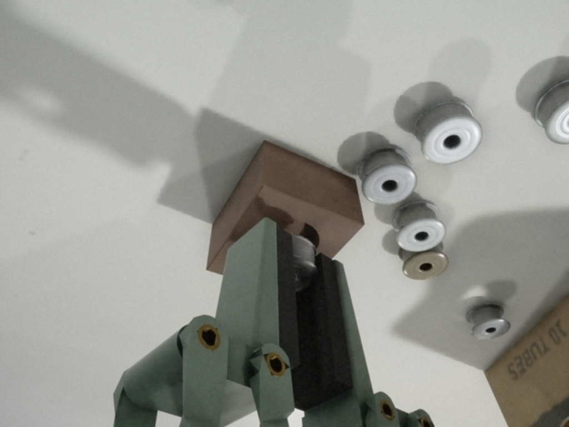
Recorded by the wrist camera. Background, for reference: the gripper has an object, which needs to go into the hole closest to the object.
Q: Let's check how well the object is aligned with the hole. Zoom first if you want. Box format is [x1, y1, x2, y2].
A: [240, 180, 360, 300]
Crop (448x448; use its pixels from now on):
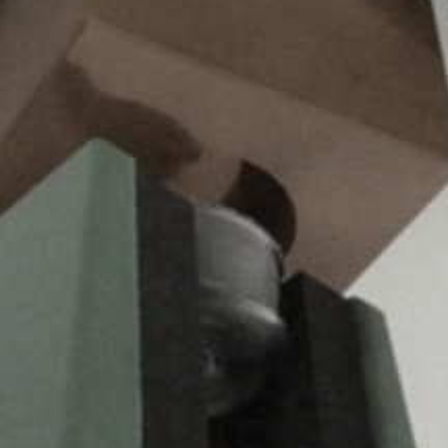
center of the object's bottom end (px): (174, 268)
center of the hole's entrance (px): (181, 229)
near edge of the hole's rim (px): (179, 147)
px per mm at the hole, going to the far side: 6.3
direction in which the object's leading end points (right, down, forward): [-0.02, -0.70, 0.71]
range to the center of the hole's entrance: 17.7 cm
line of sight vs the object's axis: 49 degrees
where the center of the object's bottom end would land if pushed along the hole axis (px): (173, 207)

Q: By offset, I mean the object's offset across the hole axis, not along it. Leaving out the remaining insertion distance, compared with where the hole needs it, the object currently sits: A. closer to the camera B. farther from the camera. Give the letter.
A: A

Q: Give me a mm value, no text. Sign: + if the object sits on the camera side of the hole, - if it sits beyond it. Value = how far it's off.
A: 3.6
